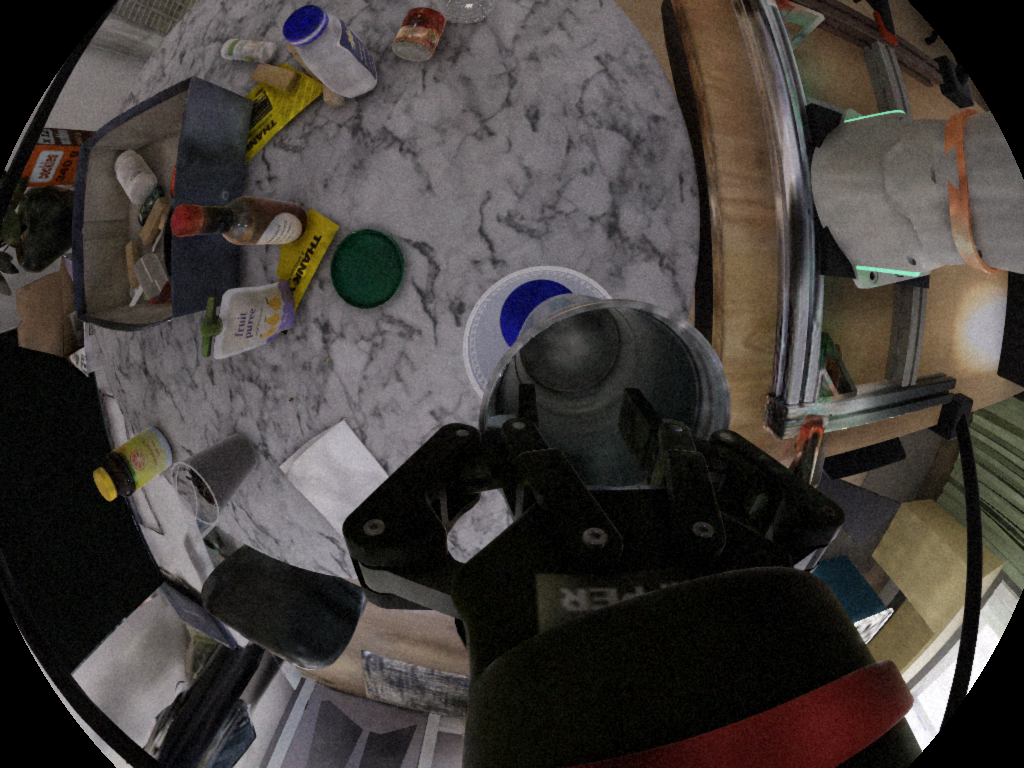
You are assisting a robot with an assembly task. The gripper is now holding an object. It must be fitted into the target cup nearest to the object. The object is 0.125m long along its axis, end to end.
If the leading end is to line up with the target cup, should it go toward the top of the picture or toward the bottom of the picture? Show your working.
Leading end at [570, 343], target cup at [546, 351]
Gap along the axis ≈ 8.8 mm
Pushed straight in, it lands at [569, 341]
Its miss has a component of 10.8 px toward the top of the picture
Scale that way ≈ 1.43 px/mm
Offset = 10.8 / 1.43 = 7.6 mm
Answer: Down

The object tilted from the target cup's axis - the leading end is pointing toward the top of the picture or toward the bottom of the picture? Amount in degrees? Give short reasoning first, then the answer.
Leading end at [570, 343]
50 mm back along its center line: [582, 369]
If it were straight, that would be at [579, 364]
The difference has a component of 5.3 px toward the bottom of the picture
At about 1.81 px/mm, that's 5.3 / 1.81 = 2.9 mm
Its back end leans asin(2.9 / 50) = 3° that way, so its leading end points toward the top of the picture
Answer: 3° up

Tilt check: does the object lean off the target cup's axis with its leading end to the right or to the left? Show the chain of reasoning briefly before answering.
Leading end at [570, 343]
50 mm back along its center line: [582, 369]
If it were straight, that would be at [579, 364]
The difference has a component of 3.2 px to the right
At about 1.85 px/mm, that's 3.2 / 1.85 = 1.7 mm
Its back end leans asin(1.7 / 50) = 2° that way, so its leading end points to the left
Answer: Left
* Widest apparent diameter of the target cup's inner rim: 159 px
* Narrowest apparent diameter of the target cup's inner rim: 154 px
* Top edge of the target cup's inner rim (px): [548, 269]
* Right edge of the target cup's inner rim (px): [625, 353]
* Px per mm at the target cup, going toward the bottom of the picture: 1.4
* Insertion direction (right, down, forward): [0.05, -0.32, 0.95]
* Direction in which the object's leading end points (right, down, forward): [0.01, -0.37, 0.93]
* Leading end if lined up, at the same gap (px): [547, 354]
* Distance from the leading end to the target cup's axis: 16.9 mm
